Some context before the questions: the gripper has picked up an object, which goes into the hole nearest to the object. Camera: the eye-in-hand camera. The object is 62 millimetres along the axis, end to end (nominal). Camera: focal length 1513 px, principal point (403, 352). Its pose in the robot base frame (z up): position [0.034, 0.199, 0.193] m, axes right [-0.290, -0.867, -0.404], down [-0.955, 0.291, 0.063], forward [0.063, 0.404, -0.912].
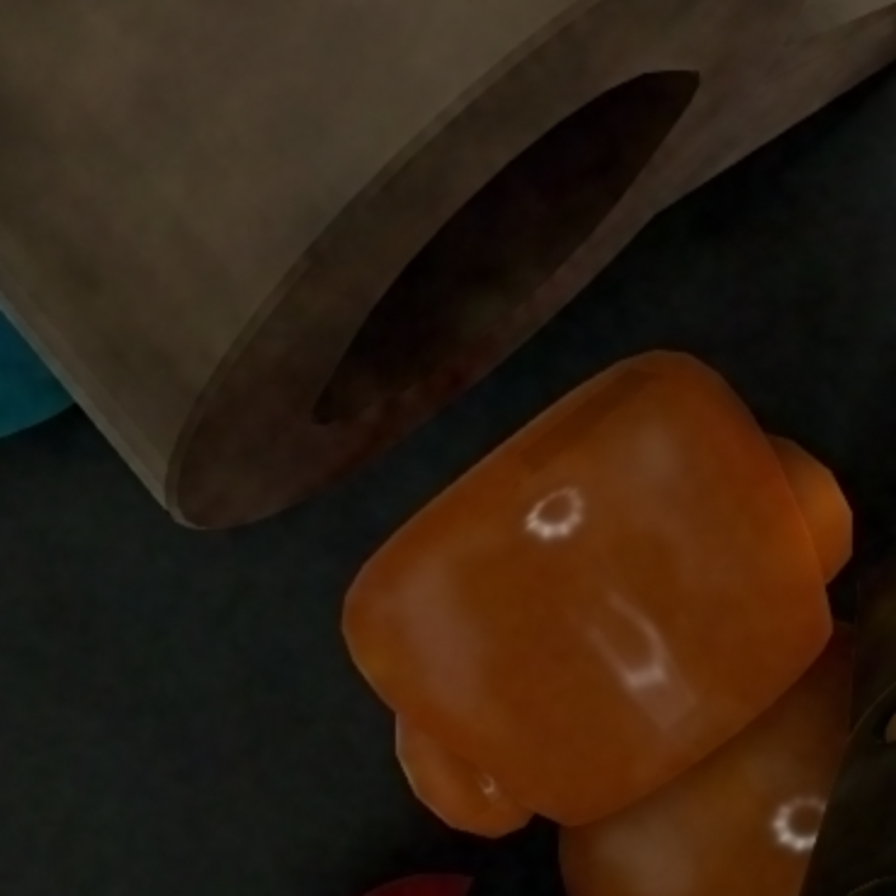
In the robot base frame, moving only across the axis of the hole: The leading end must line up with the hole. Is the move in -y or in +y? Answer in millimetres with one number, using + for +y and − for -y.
-11

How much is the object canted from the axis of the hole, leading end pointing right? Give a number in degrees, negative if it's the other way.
3.7

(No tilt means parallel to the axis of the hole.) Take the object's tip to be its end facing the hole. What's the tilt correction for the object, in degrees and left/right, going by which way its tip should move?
3.7° left

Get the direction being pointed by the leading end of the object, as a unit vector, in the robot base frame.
[0.93, 0.37, 0.07]

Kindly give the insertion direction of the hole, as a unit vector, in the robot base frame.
[0.89, 0.45, 0.00]

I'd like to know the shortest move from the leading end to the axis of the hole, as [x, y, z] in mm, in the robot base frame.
[5.3, -10.6, -4.4]

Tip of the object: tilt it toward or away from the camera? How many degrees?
Away, 5.6°

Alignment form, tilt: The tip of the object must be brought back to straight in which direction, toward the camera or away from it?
The tip must be brought back 5.6° away from the camera.

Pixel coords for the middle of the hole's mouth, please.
(507, 251)

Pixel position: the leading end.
(483, 459)

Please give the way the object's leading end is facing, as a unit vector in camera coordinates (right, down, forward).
[-0.62, -0.77, 0.14]

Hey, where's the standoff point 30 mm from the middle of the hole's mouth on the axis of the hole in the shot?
(771, 530)

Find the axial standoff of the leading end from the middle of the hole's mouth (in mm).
11 mm

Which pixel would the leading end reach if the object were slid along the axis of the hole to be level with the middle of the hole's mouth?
(391, 356)
